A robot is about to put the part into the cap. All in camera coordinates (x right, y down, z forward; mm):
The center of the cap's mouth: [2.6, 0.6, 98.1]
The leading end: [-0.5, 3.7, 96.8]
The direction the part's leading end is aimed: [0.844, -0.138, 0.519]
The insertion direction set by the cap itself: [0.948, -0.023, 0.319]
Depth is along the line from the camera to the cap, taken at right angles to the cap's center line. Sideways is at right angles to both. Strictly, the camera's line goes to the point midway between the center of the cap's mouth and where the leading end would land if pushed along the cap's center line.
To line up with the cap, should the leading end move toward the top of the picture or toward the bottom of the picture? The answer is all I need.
up
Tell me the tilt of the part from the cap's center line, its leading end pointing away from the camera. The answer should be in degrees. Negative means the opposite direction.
13
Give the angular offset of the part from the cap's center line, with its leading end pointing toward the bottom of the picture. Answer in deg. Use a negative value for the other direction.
-7
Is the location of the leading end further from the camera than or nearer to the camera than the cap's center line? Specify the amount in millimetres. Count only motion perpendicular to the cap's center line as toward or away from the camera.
0.2 mm nearer
